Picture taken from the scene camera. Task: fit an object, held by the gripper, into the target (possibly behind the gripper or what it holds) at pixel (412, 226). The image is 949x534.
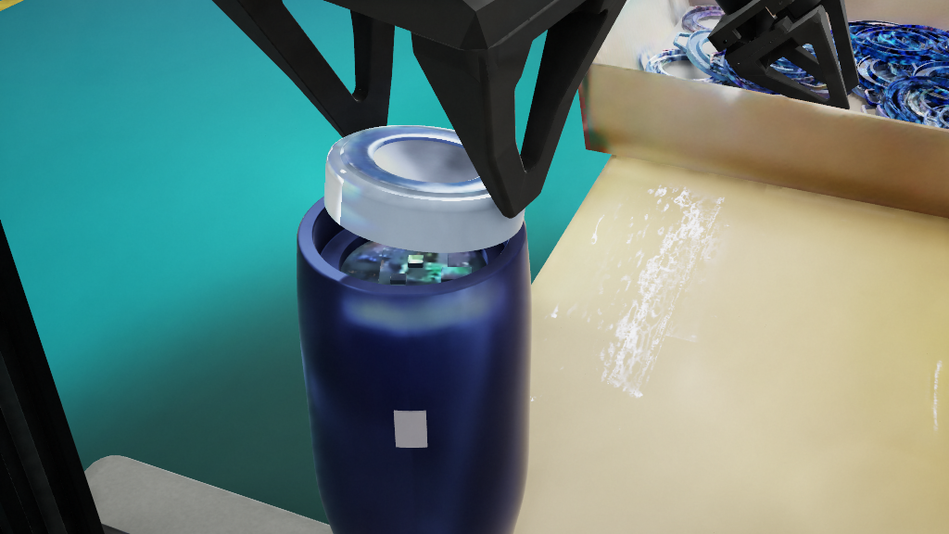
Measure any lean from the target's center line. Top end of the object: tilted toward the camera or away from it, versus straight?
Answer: Away
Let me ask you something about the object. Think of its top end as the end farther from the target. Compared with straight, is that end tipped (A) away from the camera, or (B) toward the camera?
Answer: A
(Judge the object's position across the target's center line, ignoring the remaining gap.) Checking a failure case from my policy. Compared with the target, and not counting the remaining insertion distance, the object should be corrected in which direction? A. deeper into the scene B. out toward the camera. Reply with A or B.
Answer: A
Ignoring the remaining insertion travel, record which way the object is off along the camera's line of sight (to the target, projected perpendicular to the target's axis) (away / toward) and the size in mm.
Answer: Toward, 8.1 mm
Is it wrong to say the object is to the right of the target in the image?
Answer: No
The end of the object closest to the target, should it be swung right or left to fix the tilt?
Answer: It should be swung right.
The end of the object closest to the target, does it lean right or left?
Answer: It leans left.
